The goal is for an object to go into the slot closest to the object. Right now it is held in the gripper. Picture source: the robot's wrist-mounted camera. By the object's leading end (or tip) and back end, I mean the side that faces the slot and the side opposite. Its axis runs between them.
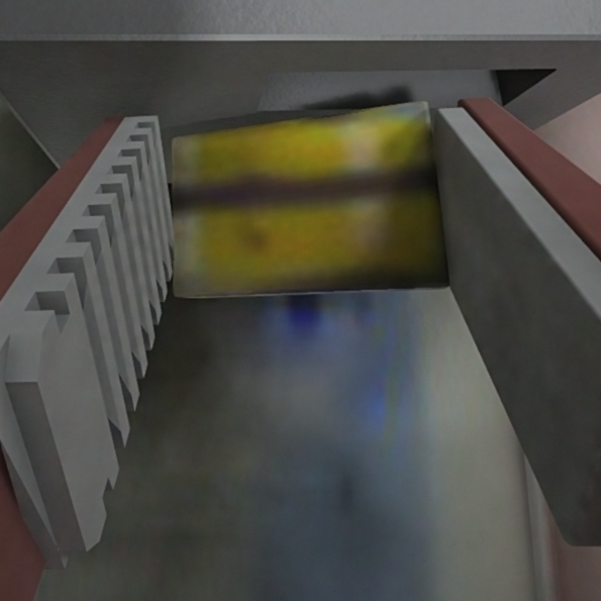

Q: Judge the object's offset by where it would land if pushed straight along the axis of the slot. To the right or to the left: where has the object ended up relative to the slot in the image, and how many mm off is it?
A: To the left, 14 mm
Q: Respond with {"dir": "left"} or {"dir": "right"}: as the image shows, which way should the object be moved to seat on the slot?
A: {"dir": "right"}
